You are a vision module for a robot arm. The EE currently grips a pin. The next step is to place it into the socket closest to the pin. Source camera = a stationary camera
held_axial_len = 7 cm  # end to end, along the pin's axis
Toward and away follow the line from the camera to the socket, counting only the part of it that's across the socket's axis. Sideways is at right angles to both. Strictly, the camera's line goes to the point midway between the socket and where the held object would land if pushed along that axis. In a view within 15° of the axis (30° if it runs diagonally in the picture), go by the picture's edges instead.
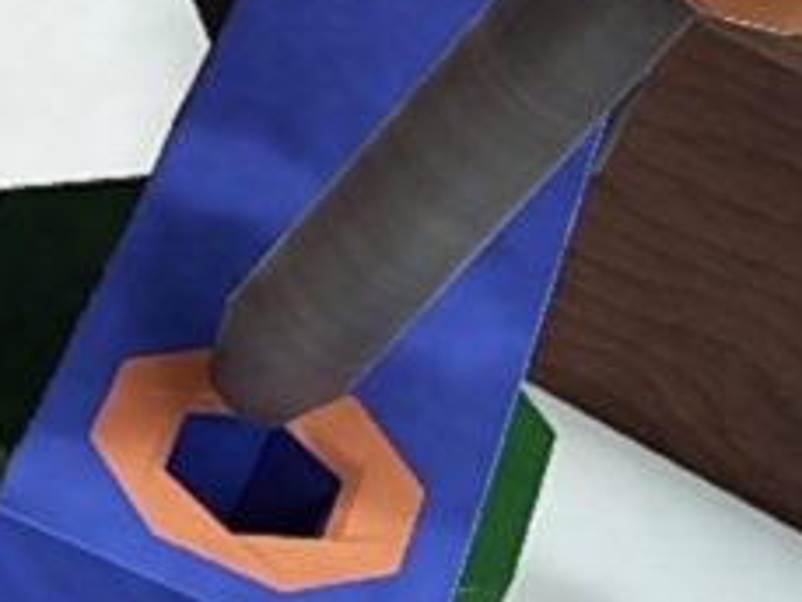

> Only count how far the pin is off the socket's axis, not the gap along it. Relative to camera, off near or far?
Far
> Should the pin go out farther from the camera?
No
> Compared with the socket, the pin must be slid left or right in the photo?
Right
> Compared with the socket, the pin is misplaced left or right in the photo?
Left
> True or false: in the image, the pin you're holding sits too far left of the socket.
True
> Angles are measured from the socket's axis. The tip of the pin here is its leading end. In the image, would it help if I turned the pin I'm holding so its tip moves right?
Yes
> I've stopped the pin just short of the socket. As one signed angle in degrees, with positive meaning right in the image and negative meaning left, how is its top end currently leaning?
15°
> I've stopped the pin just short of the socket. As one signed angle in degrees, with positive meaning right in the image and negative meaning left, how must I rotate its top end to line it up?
-15°
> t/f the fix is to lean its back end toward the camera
true
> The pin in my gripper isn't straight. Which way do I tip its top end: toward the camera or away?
Toward the camera.
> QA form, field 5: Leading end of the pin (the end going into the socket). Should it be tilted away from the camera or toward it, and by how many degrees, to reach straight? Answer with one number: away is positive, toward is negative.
7°
